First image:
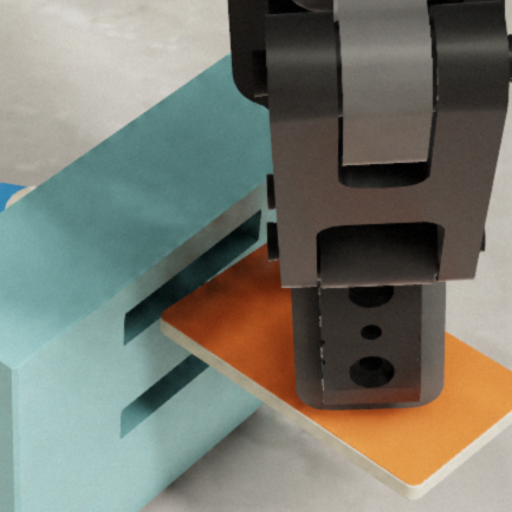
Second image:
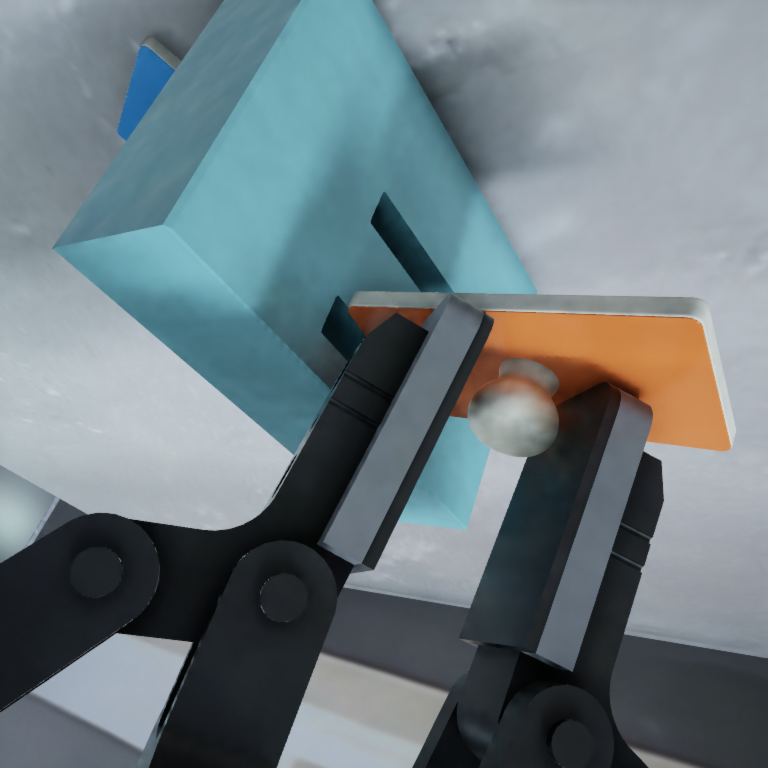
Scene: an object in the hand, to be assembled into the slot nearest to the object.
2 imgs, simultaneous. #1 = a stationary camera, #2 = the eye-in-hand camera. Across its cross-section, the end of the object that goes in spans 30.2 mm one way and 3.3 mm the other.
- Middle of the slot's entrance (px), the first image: (194, 276)
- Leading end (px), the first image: (220, 279)
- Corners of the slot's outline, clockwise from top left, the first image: (124, 314), (261, 208), (258, 240), (123, 346)
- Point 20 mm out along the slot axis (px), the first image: (288, 337)
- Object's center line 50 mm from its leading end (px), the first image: (461, 433)
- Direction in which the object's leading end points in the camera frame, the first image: [-0.68, -0.45, 0.58]
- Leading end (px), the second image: (389, 356)
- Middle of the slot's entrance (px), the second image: (382, 373)
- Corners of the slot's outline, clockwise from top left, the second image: (337, 294), (433, 408), (421, 442), (320, 331)
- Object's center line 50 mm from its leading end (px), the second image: (695, 380)
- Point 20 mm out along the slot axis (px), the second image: (483, 371)
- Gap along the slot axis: 3 mm
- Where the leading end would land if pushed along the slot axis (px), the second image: (375, 356)
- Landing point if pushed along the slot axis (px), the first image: (206, 271)

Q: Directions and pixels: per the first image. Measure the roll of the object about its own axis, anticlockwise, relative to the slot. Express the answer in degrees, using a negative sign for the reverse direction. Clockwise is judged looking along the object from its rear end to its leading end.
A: -2

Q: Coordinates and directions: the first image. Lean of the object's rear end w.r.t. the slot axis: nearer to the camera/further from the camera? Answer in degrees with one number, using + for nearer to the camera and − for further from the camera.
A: 6

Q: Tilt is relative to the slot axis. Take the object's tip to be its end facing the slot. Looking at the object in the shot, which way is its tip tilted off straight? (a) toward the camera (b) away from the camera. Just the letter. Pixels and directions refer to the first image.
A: b

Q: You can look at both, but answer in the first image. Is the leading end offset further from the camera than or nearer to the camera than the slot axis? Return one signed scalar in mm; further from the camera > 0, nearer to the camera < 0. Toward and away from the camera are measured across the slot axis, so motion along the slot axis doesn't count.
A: 3
